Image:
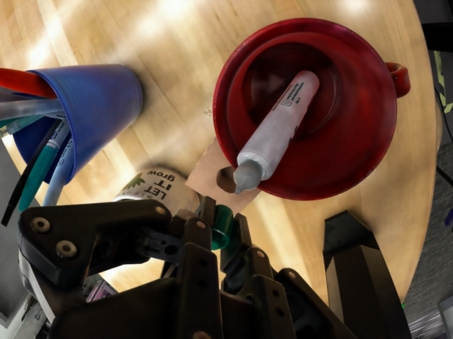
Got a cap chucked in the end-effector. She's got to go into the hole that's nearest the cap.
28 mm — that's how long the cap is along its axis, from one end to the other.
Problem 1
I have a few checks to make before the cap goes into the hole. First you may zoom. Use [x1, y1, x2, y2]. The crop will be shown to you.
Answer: [160, 130, 300, 270]
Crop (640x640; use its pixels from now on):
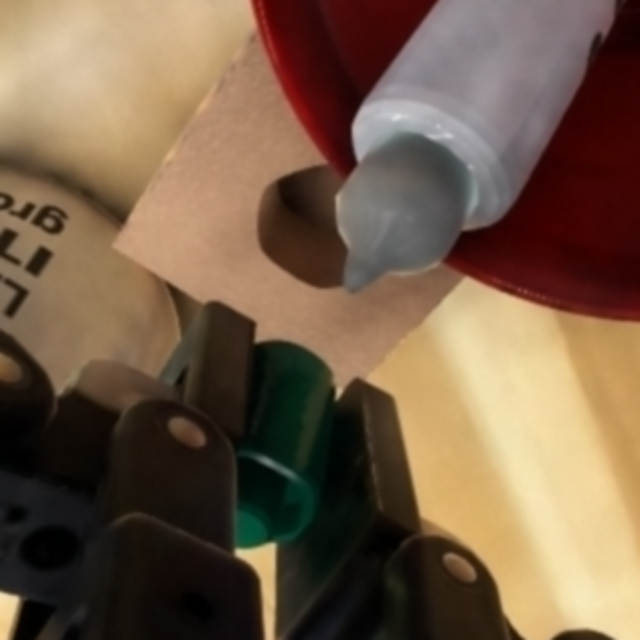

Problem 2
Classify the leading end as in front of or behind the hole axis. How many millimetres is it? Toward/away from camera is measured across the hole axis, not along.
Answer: Behind, 7.7 mm

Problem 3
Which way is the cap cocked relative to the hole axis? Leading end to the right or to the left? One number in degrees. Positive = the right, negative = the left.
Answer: +1

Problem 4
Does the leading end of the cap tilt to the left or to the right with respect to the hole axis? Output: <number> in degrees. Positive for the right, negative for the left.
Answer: +1

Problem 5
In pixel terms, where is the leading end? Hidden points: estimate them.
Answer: [282, 381]

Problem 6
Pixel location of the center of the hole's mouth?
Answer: [325, 228]

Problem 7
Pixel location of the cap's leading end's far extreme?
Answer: [271, 419]

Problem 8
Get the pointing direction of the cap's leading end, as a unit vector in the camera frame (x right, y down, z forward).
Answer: [0.18, -0.49, 0.85]

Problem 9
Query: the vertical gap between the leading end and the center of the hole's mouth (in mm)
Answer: 29.0 mm

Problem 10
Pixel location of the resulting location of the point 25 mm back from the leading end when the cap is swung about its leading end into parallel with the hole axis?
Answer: [243, 512]

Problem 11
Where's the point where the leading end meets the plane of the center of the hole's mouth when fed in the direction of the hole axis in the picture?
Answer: [315, 267]

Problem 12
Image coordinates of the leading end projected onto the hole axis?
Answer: [293, 340]

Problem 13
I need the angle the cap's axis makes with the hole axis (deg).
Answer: 1°
